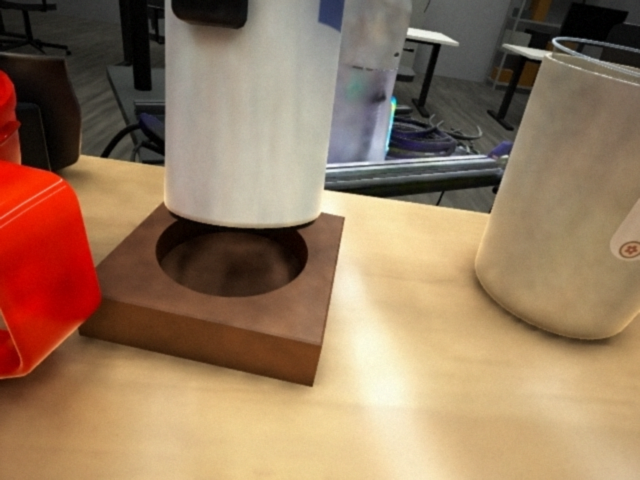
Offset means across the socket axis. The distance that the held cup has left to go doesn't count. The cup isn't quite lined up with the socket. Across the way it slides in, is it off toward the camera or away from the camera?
away

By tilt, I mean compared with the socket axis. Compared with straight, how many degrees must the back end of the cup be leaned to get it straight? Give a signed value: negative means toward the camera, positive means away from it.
-16°

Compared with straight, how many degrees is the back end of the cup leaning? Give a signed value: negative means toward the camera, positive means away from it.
+16°

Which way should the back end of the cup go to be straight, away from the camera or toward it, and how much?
Toward the camera, 16 degrees.

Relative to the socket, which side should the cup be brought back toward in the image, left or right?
Left

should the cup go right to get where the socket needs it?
no
